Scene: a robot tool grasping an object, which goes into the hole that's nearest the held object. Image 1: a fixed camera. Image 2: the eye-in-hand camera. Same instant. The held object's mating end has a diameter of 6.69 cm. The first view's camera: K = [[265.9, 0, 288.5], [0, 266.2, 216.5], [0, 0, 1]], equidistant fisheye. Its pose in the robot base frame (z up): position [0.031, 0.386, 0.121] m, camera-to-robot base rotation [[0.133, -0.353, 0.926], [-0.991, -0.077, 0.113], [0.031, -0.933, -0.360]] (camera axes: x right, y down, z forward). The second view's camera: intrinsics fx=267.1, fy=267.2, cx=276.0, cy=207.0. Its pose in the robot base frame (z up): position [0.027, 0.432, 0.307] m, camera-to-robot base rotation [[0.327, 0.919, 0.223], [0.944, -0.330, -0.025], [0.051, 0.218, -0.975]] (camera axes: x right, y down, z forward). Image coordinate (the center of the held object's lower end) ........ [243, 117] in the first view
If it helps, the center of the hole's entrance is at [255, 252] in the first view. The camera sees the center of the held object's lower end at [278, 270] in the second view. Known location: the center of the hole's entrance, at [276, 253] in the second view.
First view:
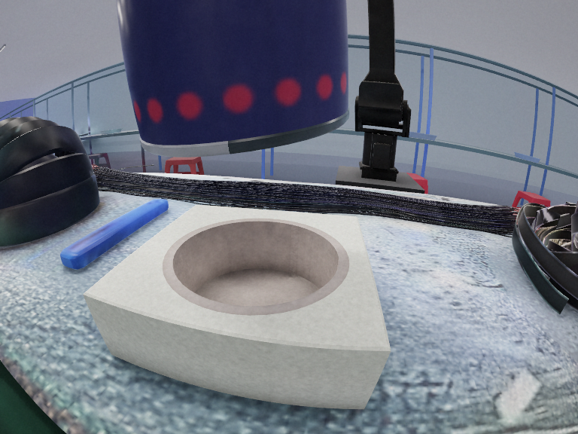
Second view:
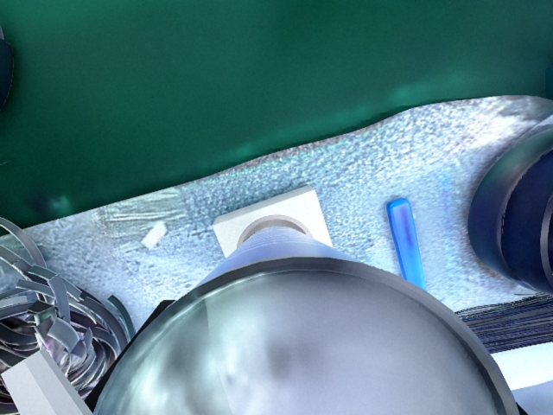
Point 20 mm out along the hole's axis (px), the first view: [254, 205]
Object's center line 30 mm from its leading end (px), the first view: [233, 26]
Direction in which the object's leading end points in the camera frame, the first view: [0.06, 0.82, 0.57]
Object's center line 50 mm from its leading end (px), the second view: [280, 287]
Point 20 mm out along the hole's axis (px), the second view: [277, 262]
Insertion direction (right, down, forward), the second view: [-0.05, -0.22, 0.97]
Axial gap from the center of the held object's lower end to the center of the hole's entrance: 52.8 mm
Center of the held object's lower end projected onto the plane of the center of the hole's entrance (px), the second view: [275, 245]
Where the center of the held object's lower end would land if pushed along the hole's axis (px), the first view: [246, 261]

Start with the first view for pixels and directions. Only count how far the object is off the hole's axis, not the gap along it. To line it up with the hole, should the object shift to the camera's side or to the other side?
the other side

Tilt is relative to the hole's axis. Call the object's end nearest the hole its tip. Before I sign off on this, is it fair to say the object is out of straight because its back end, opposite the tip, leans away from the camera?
No

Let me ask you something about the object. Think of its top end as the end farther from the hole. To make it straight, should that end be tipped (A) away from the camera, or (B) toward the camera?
A

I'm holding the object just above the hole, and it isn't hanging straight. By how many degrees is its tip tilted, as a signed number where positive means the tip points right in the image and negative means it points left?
7°

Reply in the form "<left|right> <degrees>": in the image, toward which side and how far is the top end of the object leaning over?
left 7

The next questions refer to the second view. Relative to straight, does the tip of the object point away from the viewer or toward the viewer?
away

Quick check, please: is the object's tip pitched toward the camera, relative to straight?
No
